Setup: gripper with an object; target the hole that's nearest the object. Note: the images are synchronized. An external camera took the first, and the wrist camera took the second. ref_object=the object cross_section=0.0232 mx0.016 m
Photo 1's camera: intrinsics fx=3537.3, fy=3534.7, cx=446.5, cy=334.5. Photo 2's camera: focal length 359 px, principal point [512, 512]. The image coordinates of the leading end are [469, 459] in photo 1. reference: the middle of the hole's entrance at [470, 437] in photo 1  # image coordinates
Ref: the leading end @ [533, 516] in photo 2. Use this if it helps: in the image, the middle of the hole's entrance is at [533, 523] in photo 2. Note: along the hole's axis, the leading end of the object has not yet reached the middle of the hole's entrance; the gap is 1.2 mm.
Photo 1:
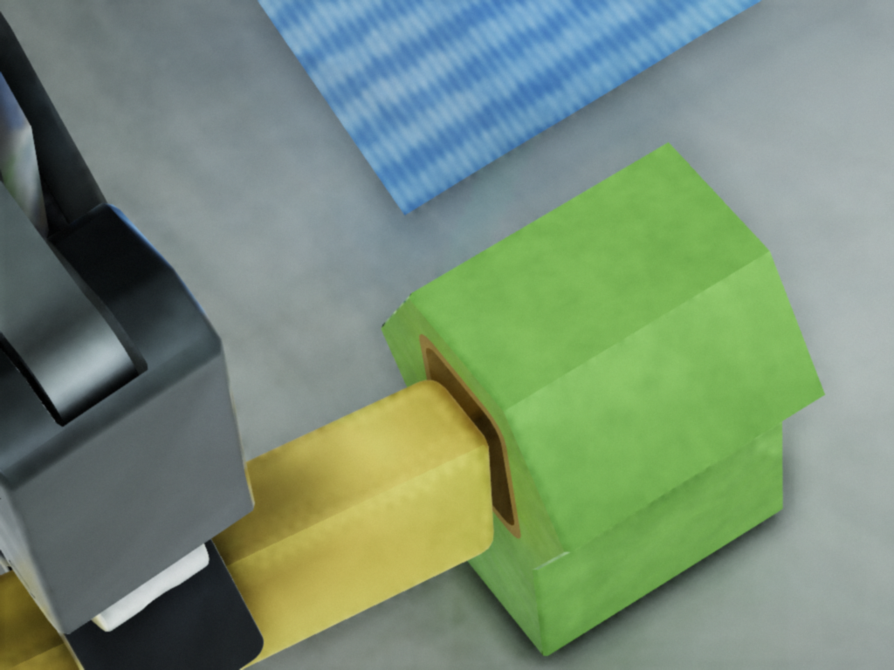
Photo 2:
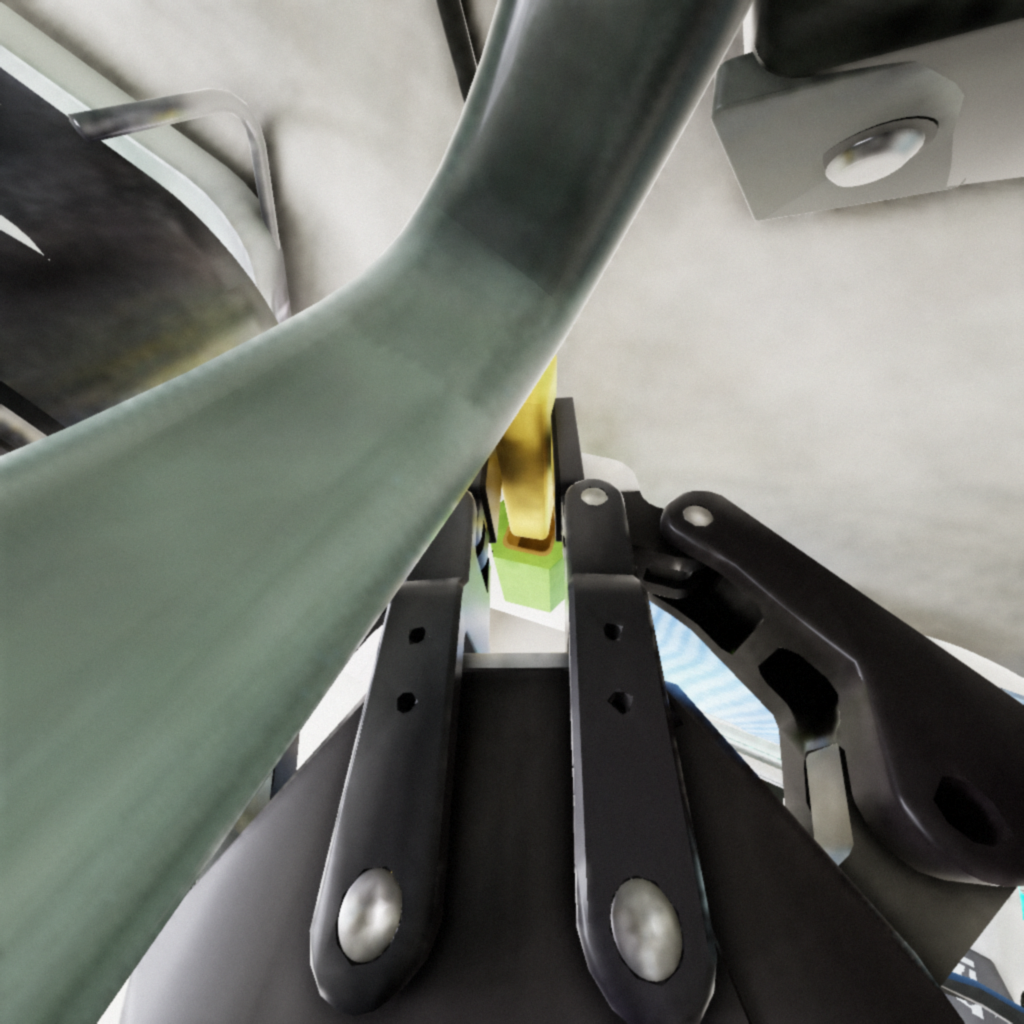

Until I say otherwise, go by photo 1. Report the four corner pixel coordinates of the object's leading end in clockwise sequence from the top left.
[437, 368], [494, 439], [501, 548], [445, 478]
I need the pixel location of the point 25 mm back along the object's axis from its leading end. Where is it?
[307, 536]
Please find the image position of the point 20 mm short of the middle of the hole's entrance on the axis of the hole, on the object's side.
[345, 513]
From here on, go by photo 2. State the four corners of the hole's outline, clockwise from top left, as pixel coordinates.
[521, 497], [561, 504], [547, 553], [504, 544]
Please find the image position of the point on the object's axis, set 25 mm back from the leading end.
[530, 482]
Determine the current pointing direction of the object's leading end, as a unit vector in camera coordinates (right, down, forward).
[0.09, 0.51, 0.86]
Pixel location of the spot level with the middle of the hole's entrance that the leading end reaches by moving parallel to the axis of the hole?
[533, 518]
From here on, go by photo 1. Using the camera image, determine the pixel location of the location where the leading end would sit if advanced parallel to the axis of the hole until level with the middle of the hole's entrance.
[476, 454]
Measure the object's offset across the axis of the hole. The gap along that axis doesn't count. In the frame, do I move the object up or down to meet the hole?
up
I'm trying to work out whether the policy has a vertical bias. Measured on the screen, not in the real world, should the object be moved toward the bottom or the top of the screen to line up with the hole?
Top
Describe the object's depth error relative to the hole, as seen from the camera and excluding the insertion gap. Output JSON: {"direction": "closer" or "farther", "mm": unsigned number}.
{"direction": "farther", "mm": 2}
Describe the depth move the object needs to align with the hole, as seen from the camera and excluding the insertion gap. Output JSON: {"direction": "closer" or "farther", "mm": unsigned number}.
{"direction": "closer", "mm": 2}
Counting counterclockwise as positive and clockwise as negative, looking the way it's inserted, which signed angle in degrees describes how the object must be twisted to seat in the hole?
-5°
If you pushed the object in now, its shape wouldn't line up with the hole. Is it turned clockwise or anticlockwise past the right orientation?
It's turned anticlockwise past it.
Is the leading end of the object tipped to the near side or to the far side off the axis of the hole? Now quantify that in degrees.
Far side, 5°
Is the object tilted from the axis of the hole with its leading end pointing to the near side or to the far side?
Far side
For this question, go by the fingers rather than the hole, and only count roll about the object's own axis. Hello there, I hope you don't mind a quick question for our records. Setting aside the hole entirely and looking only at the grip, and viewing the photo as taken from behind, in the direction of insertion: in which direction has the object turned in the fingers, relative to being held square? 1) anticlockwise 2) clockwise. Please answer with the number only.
2
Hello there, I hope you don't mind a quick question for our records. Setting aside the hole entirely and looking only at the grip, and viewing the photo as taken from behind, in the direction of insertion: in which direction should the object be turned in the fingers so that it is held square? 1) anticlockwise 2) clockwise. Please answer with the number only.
1
